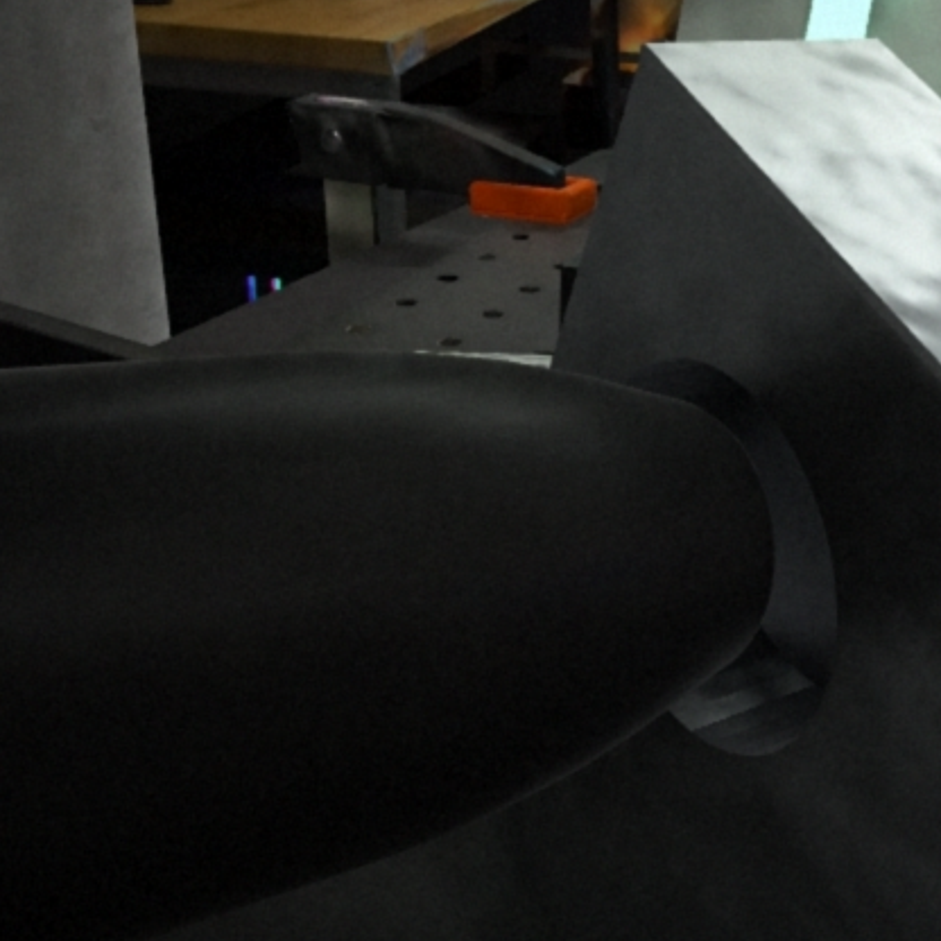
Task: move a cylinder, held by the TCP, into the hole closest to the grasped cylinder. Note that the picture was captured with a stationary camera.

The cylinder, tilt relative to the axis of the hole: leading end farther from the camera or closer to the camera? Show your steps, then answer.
If it were straight, the cylinder would be seen about 57° from end-on
It's seen about 50° from end-on
Its tail end leans 57 - 50 = 7° closer to the camera, so its leading end points farther from the camera
=> farther
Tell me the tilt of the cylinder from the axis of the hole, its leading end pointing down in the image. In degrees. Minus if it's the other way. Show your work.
Leading end at (692, 534)
50 mm back along its center line: (146, 637)
If it were straight, that would be at (131, 687)
The difference has a component of 42.6 px up in the image
At about 14.09 px/mm, that's 42.6 / 14.09 = 3.0 mm
Its tail end leans asin(3.0 / 50) = 3° that way, so its leading end points down in the image
=> 3
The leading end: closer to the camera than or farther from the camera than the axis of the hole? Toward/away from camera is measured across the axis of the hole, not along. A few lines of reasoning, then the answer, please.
Leading end at (692, 534), hole at (702, 559)
Gap along the axis ≈ 3.0 mm
Pushed straight in, it lands at (719, 527)
Its miss has a component of 24.4 px closer to the camera
Scale that way ≈ 5.84 px/mm
Offset = 24.4 / 5.84 = 4.2 mm
=> closer
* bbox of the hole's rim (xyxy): [592, 358, 836, 755]
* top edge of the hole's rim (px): (647, 362)
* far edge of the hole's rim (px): (604, 585)
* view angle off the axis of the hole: 57°
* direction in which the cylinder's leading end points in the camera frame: [0.69, -0.12, 0.71]
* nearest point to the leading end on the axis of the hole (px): (676, 566)
